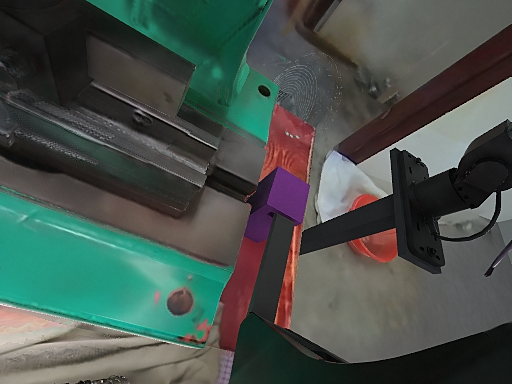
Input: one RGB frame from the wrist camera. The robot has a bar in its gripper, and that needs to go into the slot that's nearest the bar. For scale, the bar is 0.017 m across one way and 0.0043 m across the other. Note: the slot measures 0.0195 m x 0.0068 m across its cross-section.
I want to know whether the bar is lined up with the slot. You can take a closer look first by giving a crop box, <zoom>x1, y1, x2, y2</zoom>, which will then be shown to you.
<zoom>230, 210, 360, 340</zoom>
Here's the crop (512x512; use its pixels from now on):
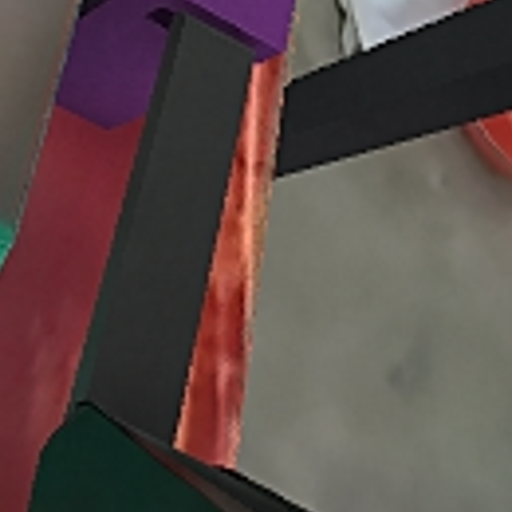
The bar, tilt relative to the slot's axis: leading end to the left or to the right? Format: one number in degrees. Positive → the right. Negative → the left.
-0.7
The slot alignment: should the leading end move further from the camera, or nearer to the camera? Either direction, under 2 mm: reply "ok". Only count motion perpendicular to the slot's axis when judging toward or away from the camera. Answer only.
further
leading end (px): (216, 31)
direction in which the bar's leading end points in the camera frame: [0.27, -0.79, 0.55]
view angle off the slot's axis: 61.5 degrees
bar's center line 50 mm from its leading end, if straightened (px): (148, 300)
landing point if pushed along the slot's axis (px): (219, 20)
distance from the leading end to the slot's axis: 8.6 mm
